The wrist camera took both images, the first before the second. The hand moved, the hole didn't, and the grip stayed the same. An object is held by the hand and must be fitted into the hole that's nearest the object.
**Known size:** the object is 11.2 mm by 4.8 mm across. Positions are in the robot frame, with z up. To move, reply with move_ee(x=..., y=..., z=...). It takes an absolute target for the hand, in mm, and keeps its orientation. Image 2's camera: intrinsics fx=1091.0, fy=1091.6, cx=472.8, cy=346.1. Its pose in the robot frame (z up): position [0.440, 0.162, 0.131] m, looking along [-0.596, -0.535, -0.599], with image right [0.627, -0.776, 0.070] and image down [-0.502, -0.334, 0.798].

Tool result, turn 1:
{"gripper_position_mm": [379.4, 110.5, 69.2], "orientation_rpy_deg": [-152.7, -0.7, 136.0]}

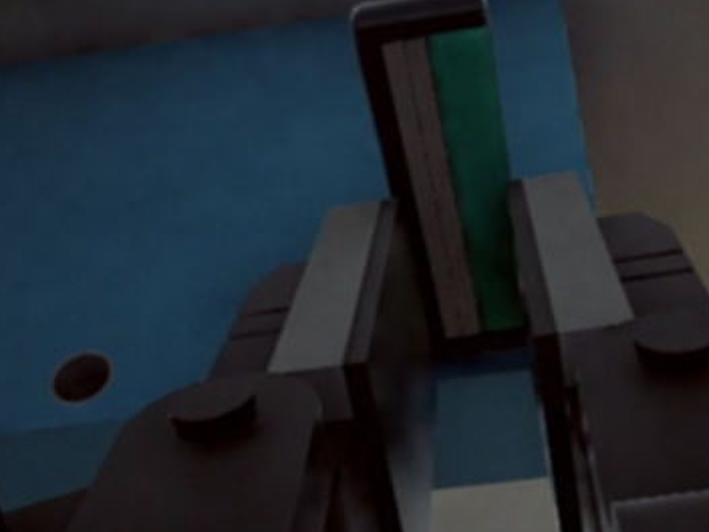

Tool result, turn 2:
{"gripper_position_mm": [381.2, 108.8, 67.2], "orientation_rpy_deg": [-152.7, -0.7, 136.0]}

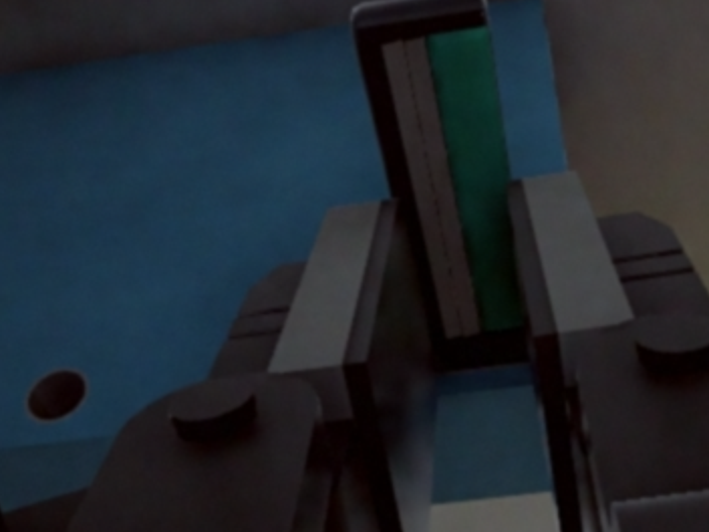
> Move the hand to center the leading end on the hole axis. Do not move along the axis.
move_ee(x=381.1, y=108.9, z=67.5)
